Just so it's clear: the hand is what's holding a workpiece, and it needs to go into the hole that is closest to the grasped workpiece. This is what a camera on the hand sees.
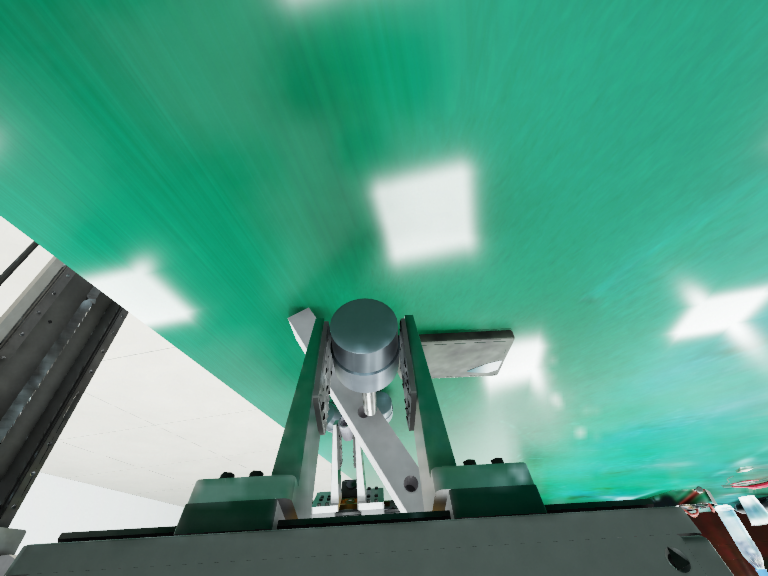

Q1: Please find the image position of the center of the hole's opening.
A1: [364, 411]
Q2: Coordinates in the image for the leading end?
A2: [370, 409]
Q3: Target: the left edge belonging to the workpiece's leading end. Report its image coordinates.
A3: [363, 410]
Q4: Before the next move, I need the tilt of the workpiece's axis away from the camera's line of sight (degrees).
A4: 22°
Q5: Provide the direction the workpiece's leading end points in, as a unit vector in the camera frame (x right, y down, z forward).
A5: [0.00, 0.67, 0.75]
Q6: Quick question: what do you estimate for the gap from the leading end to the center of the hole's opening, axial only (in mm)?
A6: 15.0 mm
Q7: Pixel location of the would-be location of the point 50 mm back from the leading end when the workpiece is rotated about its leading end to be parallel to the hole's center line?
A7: [365, 371]
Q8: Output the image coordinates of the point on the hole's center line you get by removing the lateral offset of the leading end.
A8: [362, 402]
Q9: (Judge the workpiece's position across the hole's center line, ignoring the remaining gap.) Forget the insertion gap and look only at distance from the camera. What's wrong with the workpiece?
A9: Too close to the camera.
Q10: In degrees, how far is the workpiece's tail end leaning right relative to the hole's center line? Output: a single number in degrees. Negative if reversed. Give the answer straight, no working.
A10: 1
